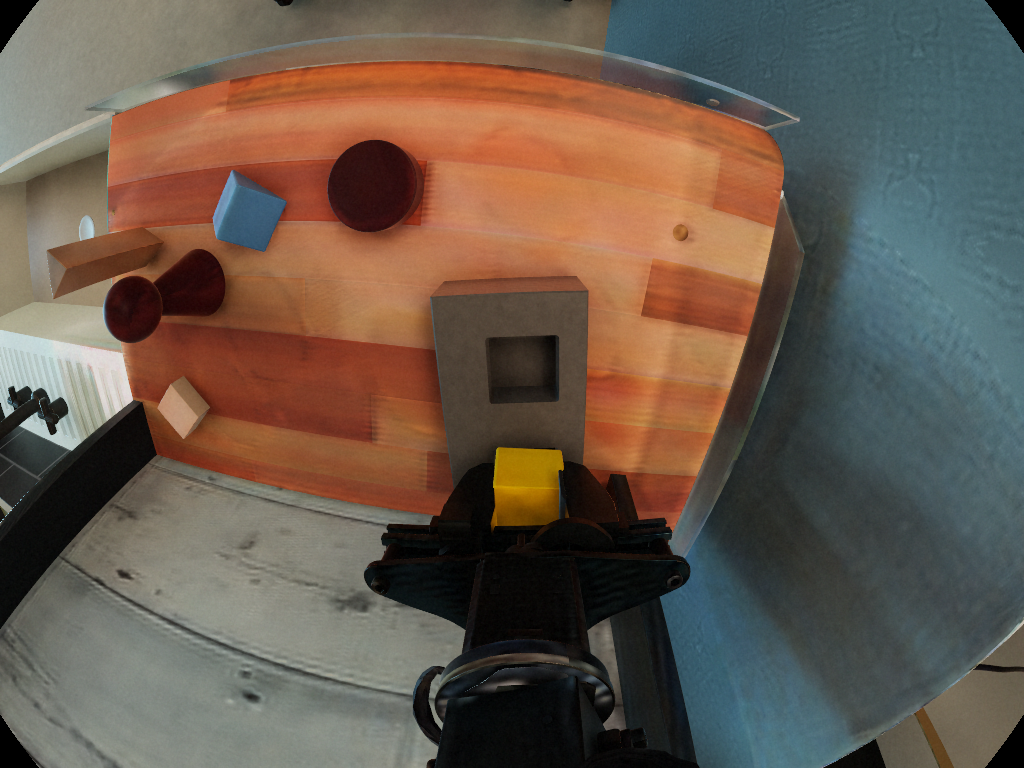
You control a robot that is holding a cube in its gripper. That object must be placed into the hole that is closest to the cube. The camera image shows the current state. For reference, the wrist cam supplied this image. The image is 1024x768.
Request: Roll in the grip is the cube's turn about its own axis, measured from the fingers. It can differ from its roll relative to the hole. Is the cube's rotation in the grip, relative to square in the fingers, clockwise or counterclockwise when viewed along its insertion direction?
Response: Clockwise
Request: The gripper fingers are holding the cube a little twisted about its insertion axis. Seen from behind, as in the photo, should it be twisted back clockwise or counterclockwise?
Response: Counterclockwise
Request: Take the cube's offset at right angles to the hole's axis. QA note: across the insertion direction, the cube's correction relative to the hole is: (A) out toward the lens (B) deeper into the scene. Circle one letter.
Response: B
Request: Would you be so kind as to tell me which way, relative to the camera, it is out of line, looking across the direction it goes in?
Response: Toward the camera
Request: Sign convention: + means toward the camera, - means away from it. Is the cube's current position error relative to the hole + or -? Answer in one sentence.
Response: The error is +.
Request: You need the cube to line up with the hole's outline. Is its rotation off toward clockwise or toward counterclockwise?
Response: It's off toward clockwise.
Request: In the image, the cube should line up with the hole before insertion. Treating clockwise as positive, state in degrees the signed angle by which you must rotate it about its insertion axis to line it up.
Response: -5°
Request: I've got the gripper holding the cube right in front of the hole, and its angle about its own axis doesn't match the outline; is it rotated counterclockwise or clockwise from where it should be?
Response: It's rotated 5° clockwise from where it should be.
